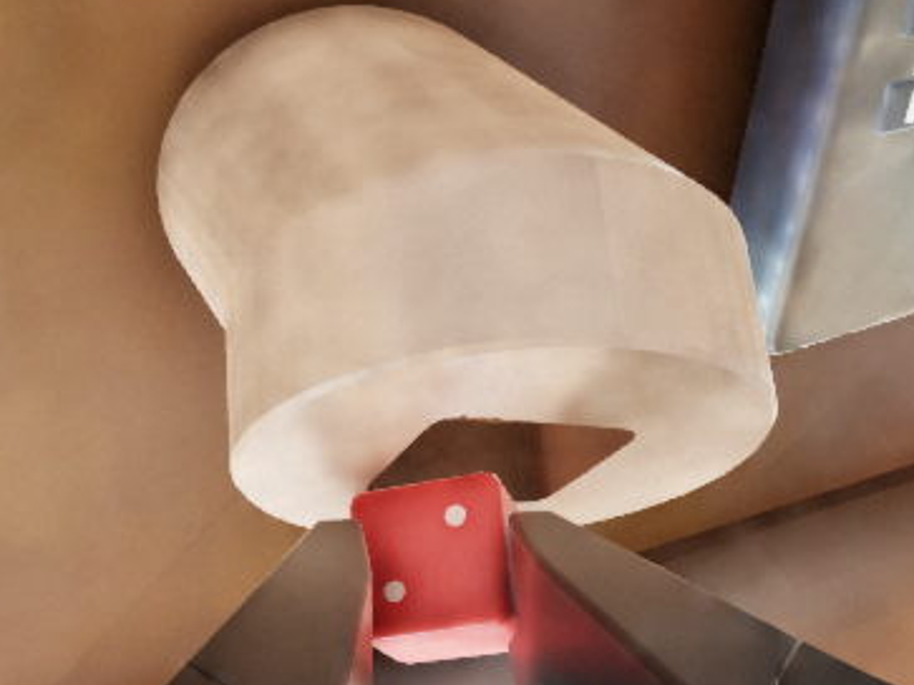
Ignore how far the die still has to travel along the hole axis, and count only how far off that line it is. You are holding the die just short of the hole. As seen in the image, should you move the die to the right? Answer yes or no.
Yes
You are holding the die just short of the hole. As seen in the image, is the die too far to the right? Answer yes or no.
No
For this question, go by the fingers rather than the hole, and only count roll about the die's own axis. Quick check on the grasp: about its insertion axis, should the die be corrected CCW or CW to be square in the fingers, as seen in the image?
CW
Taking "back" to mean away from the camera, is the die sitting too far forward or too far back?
too far back
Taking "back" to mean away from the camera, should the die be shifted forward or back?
forward
